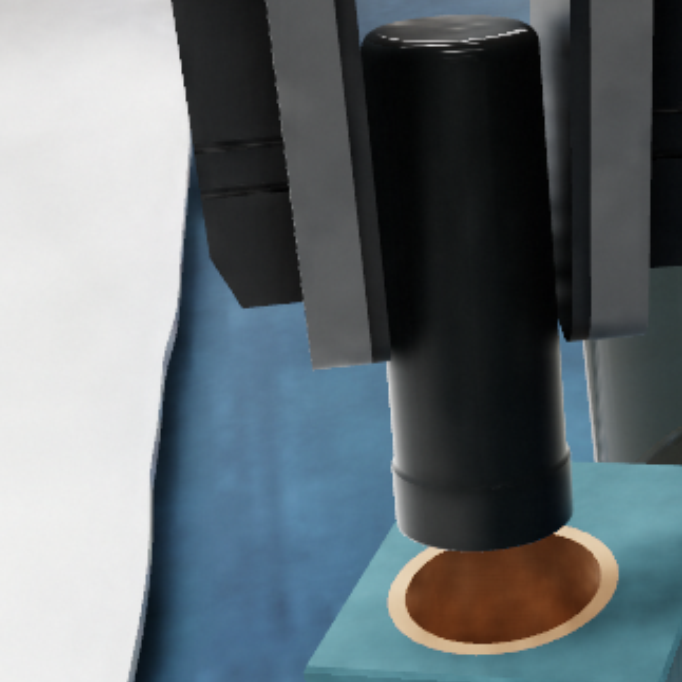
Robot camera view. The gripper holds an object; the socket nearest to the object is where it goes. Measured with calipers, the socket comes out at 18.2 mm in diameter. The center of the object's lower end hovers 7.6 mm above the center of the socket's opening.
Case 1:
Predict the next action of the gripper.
Tilt the object's tail end 5° left and 9° toward the camera, pivoting on its lower end. Then slide it straight in.
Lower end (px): (486, 517)
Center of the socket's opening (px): (503, 585)
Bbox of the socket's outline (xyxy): [404, 530, 601, 644]
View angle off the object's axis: 67°
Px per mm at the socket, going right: 10.9
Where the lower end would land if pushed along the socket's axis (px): (497, 585)
